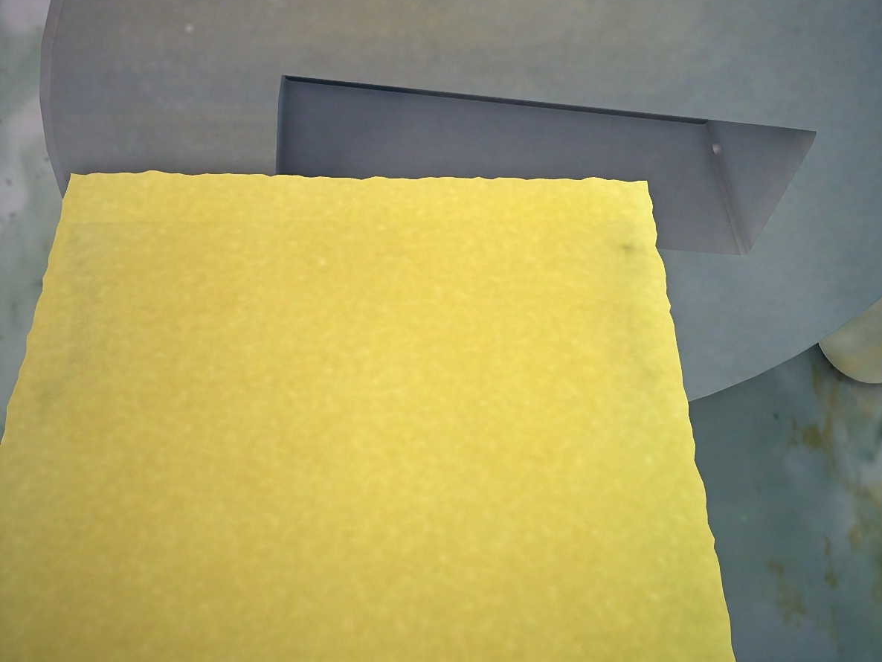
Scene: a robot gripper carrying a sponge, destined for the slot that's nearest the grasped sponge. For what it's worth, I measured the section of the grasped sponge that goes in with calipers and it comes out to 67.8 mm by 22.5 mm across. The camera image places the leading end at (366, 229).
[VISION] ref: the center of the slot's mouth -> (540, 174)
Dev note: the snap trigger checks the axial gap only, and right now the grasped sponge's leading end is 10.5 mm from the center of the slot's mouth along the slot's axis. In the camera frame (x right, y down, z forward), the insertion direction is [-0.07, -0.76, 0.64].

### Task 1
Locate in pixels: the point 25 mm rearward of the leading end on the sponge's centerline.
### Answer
(362, 405)
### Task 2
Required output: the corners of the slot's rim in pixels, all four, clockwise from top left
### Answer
(280, 73), (818, 131), (749, 256), (271, 216)
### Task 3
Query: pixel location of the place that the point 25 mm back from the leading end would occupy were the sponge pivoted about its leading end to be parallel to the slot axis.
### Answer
(367, 393)
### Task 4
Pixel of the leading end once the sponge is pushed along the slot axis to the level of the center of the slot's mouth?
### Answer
(366, 171)
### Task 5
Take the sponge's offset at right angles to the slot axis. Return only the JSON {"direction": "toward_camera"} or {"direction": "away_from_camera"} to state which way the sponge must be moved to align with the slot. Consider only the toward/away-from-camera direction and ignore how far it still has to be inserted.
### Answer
{"direction": "away_from_camera"}
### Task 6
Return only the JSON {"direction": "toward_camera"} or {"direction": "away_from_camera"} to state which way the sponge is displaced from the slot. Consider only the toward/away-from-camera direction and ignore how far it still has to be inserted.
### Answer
{"direction": "toward_camera"}
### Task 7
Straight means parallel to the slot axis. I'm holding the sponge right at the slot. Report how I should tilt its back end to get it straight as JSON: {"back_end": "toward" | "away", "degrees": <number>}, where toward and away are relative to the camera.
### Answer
{"back_end": "toward", "degrees": 5}
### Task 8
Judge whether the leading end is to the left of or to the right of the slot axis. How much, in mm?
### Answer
Left, 22.8 mm
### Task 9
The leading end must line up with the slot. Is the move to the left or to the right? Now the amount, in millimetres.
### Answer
Right, 22.8 mm
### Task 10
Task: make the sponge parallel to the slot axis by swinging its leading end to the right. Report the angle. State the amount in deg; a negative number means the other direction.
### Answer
-2
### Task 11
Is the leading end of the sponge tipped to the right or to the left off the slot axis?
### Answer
Right
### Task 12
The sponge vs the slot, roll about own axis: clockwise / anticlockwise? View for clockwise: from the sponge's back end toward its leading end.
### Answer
Anticlockwise
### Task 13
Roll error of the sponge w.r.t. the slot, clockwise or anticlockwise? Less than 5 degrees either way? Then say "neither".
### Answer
Anticlockwise
